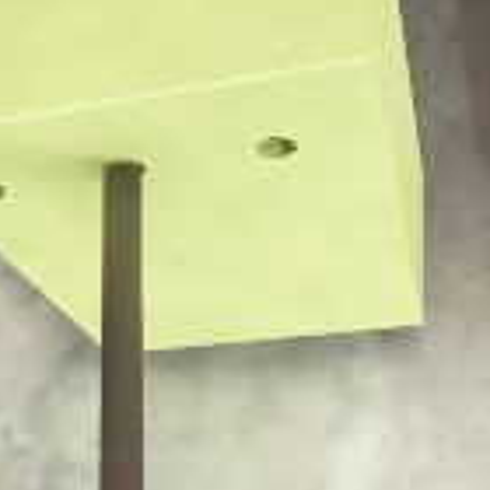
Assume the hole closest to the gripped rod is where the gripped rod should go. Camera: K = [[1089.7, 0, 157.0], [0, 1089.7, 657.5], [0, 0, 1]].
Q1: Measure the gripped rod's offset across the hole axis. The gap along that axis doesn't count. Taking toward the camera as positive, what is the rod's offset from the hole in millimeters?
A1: 2 mm
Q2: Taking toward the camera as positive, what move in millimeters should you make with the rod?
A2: -2 mm
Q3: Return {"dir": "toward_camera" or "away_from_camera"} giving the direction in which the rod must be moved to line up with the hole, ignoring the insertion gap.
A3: {"dir": "away_from_camera"}
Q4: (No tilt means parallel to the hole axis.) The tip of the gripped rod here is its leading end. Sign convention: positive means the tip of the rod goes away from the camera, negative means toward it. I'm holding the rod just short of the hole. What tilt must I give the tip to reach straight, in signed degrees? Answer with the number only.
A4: -18
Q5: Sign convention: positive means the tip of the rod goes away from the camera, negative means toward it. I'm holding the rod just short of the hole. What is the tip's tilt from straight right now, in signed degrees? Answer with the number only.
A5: 18
